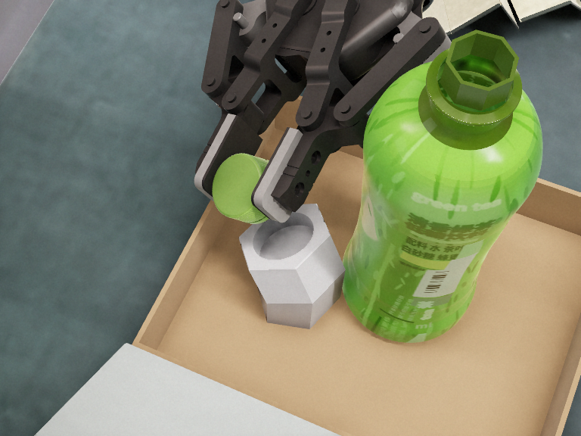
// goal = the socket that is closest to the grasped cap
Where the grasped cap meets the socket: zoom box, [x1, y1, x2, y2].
[200, 110, 400, 310]
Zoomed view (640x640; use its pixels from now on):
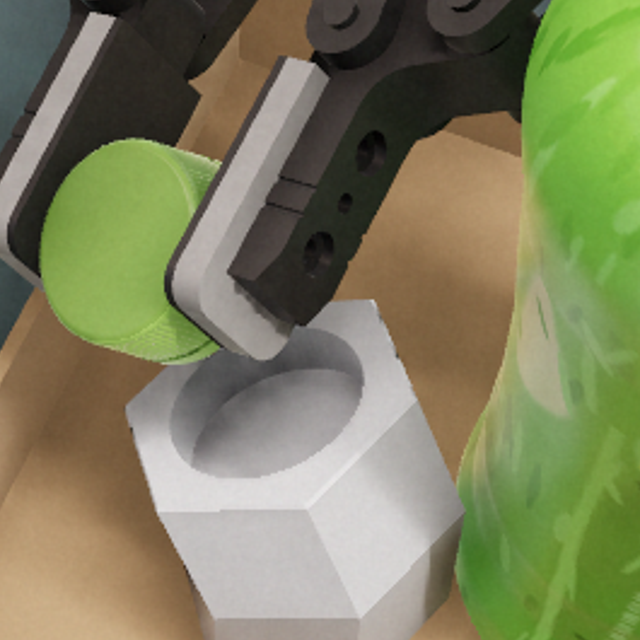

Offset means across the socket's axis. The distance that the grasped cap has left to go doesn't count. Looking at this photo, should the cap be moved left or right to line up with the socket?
It should be moved right.

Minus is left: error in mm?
-1.7 mm

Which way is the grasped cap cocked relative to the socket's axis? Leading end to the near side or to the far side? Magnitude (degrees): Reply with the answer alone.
21° to the far side

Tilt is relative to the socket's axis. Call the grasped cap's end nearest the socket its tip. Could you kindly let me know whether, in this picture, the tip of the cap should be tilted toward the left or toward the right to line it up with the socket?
The tip should be tilted toward the left.

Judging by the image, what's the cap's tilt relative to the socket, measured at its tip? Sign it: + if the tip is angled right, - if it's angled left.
29°
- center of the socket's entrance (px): (266, 401)
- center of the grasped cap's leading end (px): (185, 261)
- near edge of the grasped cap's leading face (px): (238, 331)
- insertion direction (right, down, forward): [0.32, 0.68, 0.66]
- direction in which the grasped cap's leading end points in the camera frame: [0.60, 0.16, 0.79]
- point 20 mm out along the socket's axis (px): (222, 309)
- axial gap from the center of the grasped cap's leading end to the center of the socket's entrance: 32.0 mm
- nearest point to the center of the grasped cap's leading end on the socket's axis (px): (194, 252)
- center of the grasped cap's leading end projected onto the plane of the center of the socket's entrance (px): (257, 410)
